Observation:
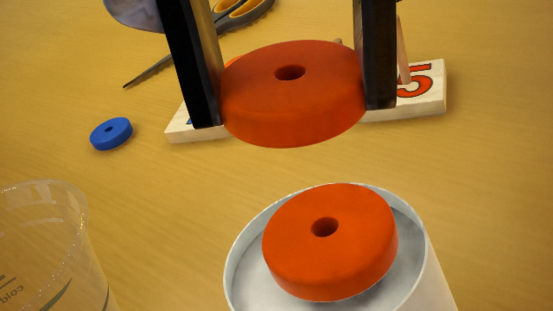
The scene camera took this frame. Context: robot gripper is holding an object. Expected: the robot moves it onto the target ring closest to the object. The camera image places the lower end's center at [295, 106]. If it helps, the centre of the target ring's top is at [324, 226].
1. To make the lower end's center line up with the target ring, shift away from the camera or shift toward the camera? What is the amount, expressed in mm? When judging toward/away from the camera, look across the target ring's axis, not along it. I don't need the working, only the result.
toward, 7.5 mm
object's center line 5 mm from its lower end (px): [292, 89]
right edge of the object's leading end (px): [367, 91]
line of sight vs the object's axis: 59°
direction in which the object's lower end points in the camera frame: [0.15, 0.80, 0.59]
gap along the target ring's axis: 34.4 mm
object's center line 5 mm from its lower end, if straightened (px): [289, 90]
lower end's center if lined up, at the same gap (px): [288, 126]
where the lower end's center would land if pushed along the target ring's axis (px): [329, 205]
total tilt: 9°
